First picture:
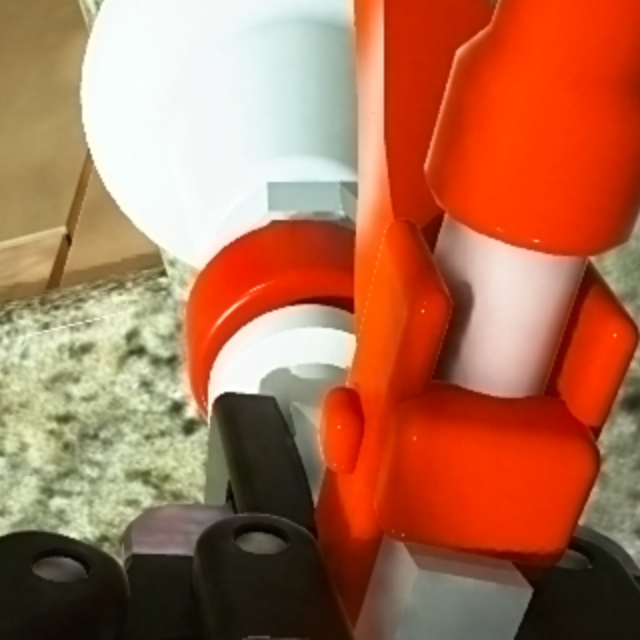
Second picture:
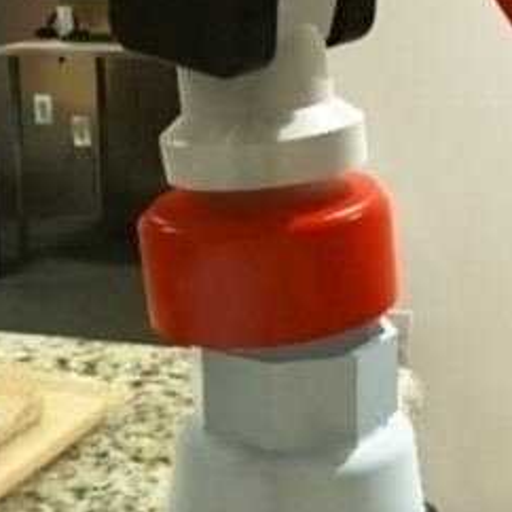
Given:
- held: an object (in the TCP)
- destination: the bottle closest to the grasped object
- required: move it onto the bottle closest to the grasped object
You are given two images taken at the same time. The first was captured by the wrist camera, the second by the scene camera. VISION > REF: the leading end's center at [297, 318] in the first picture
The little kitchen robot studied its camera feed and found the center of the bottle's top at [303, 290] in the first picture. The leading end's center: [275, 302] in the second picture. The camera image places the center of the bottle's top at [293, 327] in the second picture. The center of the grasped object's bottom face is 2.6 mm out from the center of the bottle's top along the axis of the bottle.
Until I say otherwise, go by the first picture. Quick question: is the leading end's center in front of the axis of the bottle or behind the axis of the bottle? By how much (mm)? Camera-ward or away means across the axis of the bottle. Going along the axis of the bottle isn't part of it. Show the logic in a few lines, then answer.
The first picture: leading end at [297, 318], bottle at [303, 290]
The second picture: leading end at [275, 302], bottle at [293, 327]
Let g be the gap along the axis, d the offset away from the first picture's camera, and s the offset to the right in the first picture
s ≈ -1.2 mm
In the first picture it looks 4.1 mm out along the axis: 0.45 g + 0.89 d + 0.01 s = 4.1
In the second picture it looks 3.3 mm out along the axis: 0.95 g + 0.15 d - 0.28 s = 3.3
Solving: g = 2.6 mm, d = 3.3 mm
=> Behind, 3.3 mm
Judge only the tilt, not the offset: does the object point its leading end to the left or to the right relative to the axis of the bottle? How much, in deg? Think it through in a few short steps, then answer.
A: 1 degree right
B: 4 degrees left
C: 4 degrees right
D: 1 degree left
Leading end at [297, 318]
50 mm back along its center line: [342, 547]
If it were straight, that would be at [312, 523]
The difference has a component of 28.3 px to the right
At about 8.81 px/mm, that's 28.3 / 8.81 = 3.2 mm
Its back end leans asin(3.2 / 50) = 4° that way, so its leading end points to the left
=> B
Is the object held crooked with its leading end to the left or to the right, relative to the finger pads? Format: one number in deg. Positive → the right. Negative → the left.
1
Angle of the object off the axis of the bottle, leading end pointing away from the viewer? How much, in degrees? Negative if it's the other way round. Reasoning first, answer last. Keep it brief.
If it were straight, the object would be seen about 28° from end-on
It's seen about 33° from end-on
Its back end leans 33 - 28 = 5° away from the viewer, so its leading end points toward the viewer
=> -5
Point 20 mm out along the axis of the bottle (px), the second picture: [291, 178]
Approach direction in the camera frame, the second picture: [0.00, 0.98, 0.22]
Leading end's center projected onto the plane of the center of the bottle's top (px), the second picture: [275, 321]
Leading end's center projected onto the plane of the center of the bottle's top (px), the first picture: [296, 310]
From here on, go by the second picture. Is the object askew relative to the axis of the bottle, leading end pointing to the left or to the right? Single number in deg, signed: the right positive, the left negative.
6
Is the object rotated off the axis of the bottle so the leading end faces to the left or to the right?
Right
